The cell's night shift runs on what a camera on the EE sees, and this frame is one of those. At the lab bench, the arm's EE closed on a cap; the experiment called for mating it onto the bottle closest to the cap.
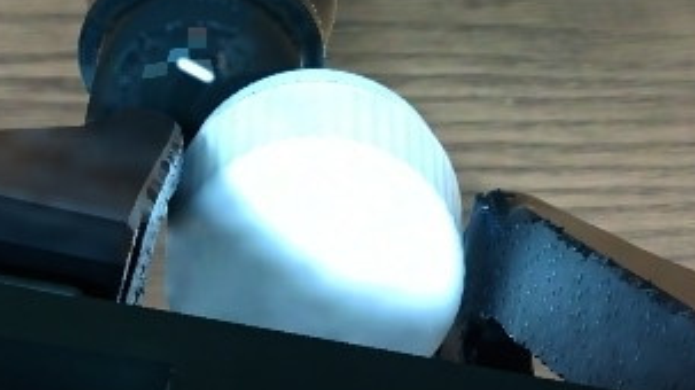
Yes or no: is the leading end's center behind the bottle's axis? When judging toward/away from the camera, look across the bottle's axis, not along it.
Yes

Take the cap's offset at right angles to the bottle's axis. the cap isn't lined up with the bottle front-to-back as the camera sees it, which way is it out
back, away from the camera

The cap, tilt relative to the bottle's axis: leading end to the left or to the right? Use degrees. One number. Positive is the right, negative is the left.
1

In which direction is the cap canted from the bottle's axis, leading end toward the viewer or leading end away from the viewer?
Away
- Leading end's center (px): (315, 191)
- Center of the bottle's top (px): (193, 137)
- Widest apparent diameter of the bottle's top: 219 px
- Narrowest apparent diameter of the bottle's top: 171 px
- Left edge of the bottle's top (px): (82, 131)
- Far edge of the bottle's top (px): (190, 220)
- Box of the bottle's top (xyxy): [84, 47, 301, 220]
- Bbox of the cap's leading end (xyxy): [181, 66, 446, 309]
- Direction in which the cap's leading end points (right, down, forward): [-0.09, -0.32, 0.94]
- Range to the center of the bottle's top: 17.9 cm
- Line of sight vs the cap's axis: 25°
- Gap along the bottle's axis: 7.9 mm
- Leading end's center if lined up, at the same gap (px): (188, 181)
